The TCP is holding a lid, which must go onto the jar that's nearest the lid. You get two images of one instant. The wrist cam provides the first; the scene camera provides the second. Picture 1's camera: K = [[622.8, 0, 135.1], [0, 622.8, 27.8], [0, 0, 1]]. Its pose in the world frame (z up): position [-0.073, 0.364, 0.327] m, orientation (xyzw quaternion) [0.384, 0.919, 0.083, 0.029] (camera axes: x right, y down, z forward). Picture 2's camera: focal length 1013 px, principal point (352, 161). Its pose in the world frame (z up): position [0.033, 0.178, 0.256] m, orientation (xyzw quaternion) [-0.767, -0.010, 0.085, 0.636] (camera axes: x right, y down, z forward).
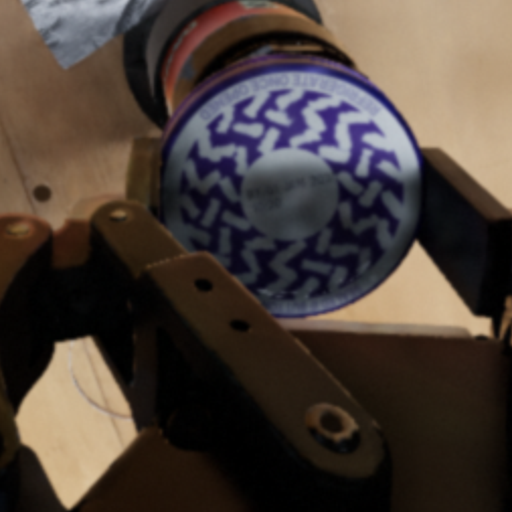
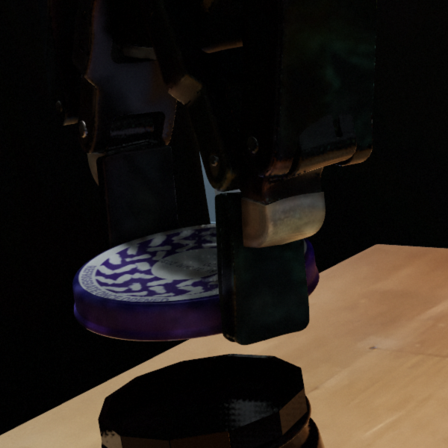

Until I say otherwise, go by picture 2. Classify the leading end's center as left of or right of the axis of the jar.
right
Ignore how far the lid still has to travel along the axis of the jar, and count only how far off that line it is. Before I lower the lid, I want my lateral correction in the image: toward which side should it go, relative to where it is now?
The left.
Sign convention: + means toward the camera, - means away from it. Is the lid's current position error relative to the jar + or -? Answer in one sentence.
The error is +.
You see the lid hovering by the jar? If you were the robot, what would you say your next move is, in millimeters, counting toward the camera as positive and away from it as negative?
-11.1 mm
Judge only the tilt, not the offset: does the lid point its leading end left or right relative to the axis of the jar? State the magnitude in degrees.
left, 1 deg
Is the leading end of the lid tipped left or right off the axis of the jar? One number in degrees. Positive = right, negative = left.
-1
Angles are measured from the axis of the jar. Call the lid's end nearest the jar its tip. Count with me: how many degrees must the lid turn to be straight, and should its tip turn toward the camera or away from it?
4 degrees, toward the camera.
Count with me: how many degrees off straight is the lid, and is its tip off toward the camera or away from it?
4 degrees, away from the camera.
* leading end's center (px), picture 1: (283, 181)
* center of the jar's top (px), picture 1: (292, 142)
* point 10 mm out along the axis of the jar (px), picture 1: (301, 154)
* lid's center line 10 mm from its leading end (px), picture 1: (290, 197)
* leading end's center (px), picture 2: (198, 291)
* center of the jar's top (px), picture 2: (202, 392)
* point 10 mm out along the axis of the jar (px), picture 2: (198, 360)
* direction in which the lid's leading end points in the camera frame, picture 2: [0.09, 0.97, 0.23]
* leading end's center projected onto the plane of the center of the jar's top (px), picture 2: (215, 405)
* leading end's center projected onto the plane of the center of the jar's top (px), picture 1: (256, 136)
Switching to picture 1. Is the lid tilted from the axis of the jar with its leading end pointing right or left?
right
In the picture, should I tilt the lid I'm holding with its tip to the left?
Yes
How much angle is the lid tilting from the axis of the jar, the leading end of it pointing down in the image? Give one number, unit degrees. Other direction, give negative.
1
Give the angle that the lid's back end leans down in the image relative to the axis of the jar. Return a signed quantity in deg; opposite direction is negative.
-1
